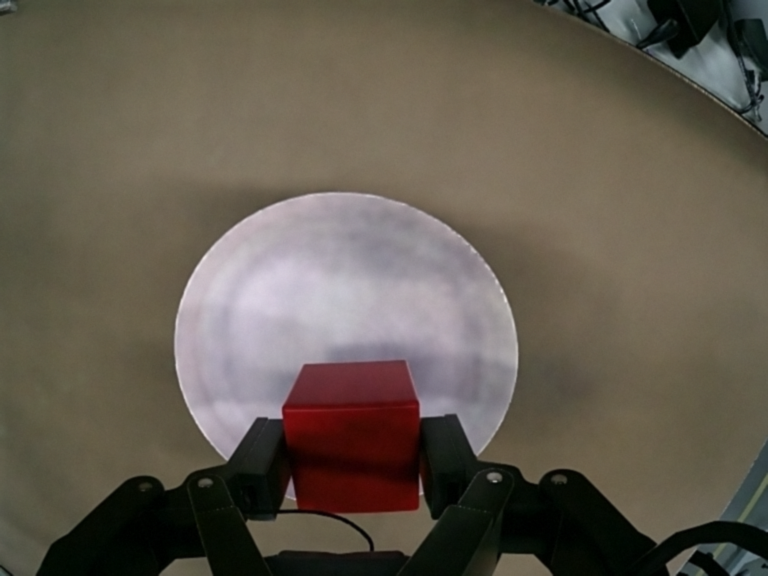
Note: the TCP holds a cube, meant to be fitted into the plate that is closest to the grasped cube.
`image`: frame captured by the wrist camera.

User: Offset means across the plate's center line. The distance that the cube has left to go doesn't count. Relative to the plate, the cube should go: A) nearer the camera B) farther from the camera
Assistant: A
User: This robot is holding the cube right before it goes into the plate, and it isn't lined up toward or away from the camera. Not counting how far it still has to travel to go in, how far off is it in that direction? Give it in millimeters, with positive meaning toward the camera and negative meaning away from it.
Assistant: -8.3 mm
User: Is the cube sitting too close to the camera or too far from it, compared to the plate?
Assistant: Too far
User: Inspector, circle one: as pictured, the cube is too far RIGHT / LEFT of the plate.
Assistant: Right
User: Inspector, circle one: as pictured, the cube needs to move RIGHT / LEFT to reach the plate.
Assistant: Left
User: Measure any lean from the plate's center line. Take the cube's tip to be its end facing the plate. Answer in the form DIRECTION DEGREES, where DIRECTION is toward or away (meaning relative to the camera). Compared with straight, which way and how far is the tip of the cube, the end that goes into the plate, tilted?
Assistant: away 6
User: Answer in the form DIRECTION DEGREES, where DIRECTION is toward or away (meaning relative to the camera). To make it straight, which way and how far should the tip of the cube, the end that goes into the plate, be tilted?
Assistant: toward 6
